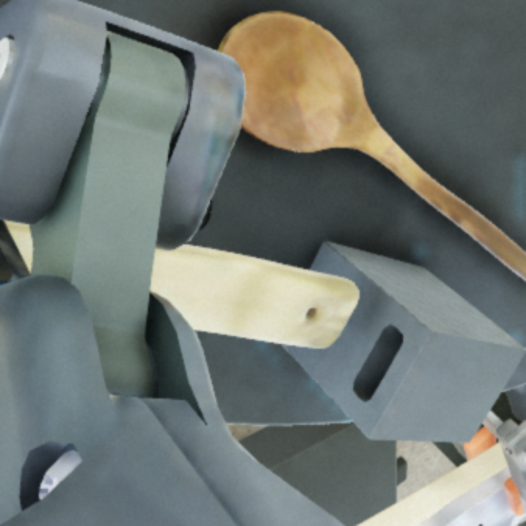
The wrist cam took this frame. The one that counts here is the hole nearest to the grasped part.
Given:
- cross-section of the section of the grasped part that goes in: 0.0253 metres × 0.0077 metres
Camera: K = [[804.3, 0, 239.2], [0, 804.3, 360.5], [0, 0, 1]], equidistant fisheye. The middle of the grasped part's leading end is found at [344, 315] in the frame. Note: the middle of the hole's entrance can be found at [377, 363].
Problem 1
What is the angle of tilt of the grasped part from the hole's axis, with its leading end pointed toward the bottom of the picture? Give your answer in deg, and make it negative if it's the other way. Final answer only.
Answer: -1

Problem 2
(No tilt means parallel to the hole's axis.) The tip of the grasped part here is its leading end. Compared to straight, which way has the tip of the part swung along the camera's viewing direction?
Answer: Away from the camera

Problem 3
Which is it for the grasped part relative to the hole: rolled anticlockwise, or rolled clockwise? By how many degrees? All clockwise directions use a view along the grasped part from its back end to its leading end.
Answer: clockwise, 1°

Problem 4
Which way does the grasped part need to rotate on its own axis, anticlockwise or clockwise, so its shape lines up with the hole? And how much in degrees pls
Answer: anticlockwise, 1°

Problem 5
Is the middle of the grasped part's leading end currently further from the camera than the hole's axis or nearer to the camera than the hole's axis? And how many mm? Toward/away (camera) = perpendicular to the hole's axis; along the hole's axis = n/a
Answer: further, 4.0 mm

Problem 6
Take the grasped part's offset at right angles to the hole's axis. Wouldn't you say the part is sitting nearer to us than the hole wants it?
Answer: No
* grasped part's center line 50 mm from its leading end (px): [230, 299]
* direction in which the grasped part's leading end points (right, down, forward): [0.73, 0.05, 0.68]
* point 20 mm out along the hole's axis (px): [335, 357]

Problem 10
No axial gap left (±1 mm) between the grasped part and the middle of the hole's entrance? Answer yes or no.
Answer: no
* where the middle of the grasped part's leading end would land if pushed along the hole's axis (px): [375, 321]
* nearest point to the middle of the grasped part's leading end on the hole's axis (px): [346, 359]
